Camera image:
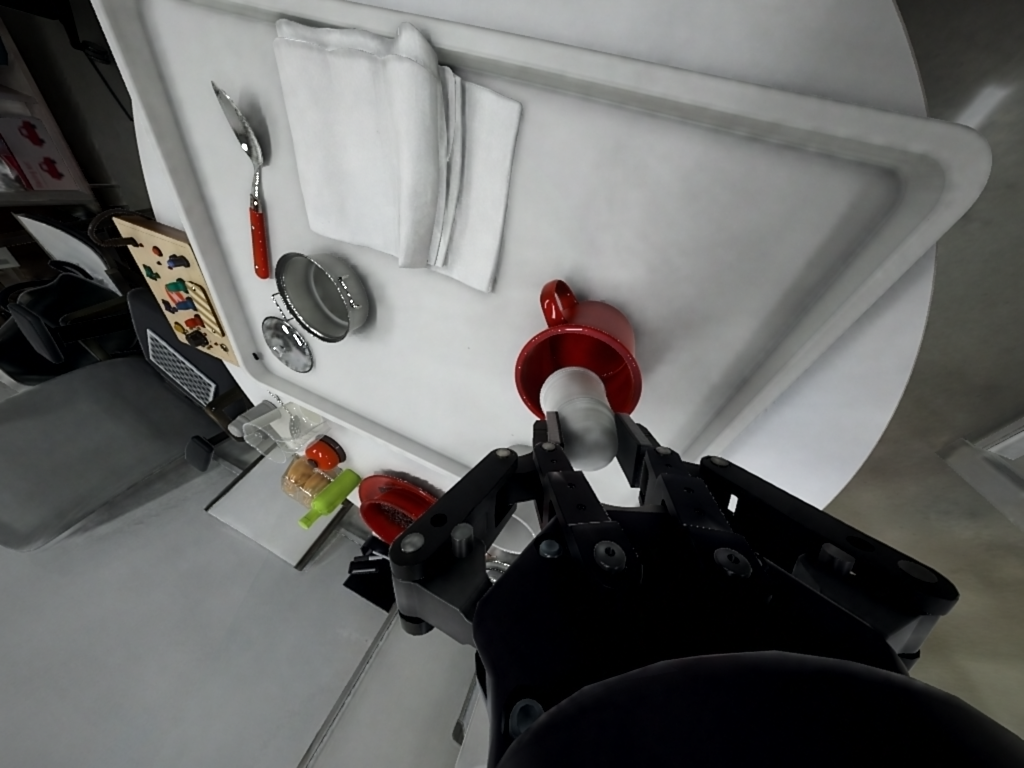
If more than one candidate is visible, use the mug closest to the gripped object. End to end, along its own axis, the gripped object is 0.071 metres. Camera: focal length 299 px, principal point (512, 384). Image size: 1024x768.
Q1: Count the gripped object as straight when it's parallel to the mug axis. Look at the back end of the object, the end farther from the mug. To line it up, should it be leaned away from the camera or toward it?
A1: Away
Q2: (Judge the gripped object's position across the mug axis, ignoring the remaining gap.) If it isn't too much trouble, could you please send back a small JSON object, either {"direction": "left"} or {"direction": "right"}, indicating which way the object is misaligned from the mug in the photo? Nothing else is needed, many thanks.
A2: {"direction": "right"}
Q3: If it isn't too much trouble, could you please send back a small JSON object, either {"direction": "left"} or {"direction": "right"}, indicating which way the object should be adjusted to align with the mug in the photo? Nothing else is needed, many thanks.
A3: {"direction": "left"}
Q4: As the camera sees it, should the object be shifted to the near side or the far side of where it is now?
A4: the near side
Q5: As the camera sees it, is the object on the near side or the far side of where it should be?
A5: the far side
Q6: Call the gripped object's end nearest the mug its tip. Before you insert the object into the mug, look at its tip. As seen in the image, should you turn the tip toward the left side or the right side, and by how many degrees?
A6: The right side, 14 degrees
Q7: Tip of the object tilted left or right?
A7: Left
